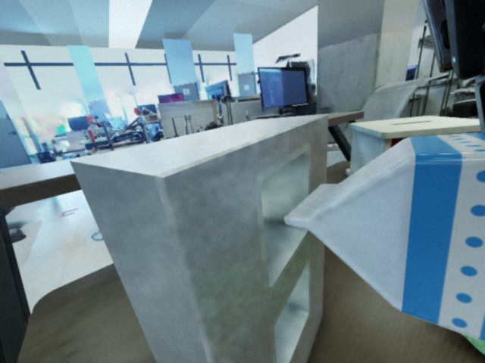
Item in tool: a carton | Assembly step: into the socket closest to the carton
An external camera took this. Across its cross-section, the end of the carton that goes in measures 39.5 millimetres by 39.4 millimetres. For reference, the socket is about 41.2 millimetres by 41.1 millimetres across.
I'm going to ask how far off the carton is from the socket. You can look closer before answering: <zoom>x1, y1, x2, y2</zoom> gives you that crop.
<zoom>185, 60, 485, 360</zoom>
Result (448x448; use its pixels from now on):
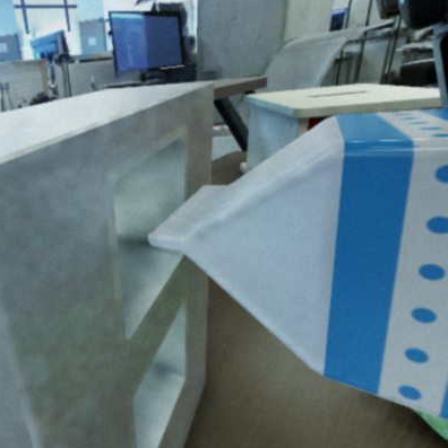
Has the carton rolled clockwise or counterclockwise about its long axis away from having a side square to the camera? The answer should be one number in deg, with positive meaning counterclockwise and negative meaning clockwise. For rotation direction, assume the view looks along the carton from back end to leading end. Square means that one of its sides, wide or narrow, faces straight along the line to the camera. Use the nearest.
22
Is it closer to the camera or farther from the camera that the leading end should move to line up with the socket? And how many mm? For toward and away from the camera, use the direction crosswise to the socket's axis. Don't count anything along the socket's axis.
closer, 0.9 mm
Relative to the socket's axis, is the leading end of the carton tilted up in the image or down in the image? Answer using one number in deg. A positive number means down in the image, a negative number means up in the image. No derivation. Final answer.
3
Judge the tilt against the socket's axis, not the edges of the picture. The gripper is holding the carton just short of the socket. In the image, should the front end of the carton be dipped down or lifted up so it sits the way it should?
up
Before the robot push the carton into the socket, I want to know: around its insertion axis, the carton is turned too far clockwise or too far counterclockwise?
Too far clockwise
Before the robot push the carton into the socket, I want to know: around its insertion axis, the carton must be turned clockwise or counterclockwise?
Counterclockwise
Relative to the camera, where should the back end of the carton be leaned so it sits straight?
Away from the camera
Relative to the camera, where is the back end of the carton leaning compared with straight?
Toward the camera
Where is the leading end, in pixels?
(179, 209)
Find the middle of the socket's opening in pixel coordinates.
(158, 227)
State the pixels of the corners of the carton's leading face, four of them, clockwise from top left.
(146, 233), (201, 184), (202, 193), (147, 246)
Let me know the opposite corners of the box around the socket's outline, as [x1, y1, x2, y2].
[111, 133, 185, 344]
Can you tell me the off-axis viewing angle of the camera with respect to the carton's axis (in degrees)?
70°
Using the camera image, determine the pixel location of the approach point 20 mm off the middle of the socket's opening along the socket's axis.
(243, 246)
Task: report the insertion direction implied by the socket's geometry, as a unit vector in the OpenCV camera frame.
[-0.81, -0.11, 0.58]
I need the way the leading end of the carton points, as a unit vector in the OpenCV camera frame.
[-0.79, -0.05, 0.61]
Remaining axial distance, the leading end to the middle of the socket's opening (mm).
4.3 mm
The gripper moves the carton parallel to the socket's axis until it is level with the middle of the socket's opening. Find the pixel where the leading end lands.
(163, 207)
